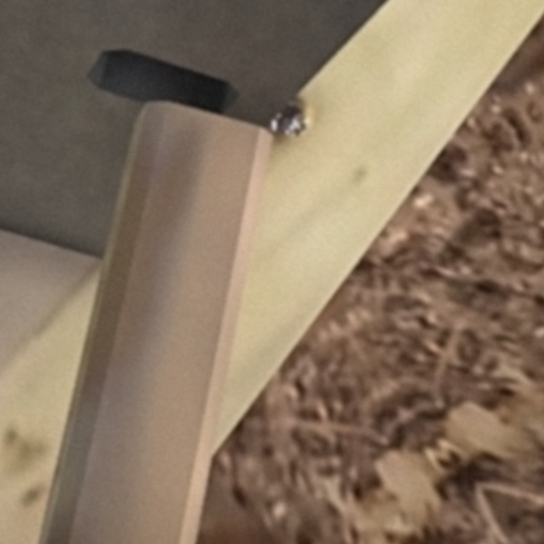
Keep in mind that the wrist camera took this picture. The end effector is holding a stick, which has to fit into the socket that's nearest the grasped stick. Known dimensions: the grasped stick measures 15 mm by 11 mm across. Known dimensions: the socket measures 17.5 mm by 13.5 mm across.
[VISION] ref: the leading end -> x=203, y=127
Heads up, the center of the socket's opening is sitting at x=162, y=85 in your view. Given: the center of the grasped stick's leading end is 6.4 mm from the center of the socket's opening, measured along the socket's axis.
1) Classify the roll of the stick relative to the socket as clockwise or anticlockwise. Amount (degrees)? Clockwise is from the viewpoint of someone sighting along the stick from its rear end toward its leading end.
3° anticlockwise

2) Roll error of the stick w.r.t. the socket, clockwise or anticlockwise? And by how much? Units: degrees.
3° anticlockwise

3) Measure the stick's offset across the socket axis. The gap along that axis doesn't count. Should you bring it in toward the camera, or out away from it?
Out away from it

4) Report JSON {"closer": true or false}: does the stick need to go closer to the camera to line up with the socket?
{"closer": false}

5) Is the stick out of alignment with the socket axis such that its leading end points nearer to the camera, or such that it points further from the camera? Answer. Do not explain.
nearer

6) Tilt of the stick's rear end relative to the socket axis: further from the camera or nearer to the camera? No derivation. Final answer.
further
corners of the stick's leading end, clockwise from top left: x=150, y=97, x=277, y=131, x=253, y=155, x=133, y=123
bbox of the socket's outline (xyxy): [80, 42, 247, 125]
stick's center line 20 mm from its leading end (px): x=167, y=298
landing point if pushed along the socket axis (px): x=214, y=77
